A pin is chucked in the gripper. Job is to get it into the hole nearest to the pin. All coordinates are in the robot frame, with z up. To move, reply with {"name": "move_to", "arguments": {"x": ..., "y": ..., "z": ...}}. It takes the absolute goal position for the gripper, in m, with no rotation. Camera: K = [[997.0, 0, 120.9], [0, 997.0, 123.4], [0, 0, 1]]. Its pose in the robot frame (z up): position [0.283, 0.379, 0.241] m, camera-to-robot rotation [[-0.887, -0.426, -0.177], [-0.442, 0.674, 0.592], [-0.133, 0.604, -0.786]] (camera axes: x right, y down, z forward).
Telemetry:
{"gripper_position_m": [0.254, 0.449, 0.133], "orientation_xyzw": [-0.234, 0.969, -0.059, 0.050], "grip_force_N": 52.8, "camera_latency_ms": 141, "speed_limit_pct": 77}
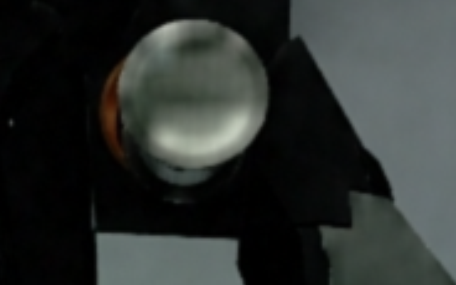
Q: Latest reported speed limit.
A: 77%

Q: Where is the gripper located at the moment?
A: [0.254, 0.449, 0.133]
